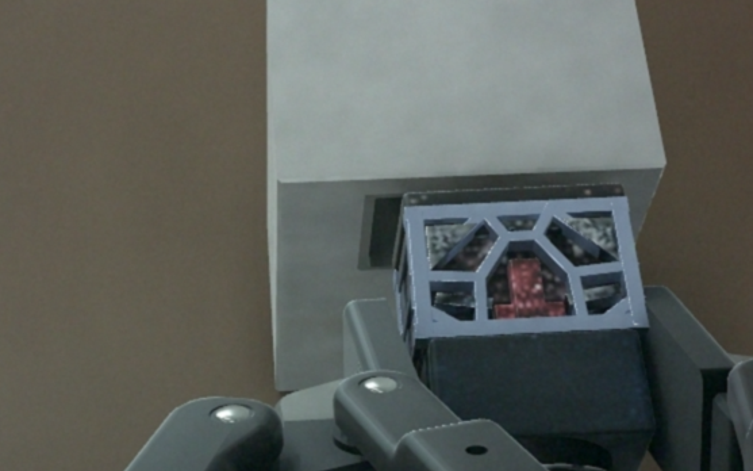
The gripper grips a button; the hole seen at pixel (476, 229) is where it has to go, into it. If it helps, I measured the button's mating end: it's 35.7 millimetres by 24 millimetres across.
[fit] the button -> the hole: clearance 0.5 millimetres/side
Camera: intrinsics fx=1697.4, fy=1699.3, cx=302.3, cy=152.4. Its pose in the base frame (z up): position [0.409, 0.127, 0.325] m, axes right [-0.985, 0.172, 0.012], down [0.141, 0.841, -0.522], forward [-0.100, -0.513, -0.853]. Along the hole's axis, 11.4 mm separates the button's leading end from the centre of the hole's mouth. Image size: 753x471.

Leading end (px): (506, 221)
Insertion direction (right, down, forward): [-0.06, -0.85, 0.52]
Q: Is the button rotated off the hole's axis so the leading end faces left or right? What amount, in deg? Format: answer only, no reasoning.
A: Left, 1°
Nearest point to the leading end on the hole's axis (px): (483, 287)
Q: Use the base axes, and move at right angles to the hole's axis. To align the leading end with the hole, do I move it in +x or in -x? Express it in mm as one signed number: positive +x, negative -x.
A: 1.2
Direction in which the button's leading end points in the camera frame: [-0.06, -0.84, 0.53]
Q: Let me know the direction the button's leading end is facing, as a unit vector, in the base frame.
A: [-0.11, -0.99, -0.01]
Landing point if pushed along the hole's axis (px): (497, 159)
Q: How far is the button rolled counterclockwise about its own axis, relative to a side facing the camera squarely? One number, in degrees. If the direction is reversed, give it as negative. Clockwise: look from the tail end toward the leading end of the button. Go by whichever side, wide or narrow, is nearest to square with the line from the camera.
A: -11
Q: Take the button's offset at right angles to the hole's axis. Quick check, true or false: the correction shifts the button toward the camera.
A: False
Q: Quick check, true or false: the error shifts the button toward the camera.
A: True
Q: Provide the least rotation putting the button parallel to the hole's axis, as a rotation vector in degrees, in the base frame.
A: [-1, 0, 0]
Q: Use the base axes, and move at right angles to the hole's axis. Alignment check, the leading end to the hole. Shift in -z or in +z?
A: -z
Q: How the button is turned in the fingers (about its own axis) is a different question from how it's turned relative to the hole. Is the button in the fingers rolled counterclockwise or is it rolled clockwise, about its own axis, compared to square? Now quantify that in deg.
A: 0°
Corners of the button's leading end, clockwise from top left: (401, 189), (628, 180), (603, 250), (391, 259)
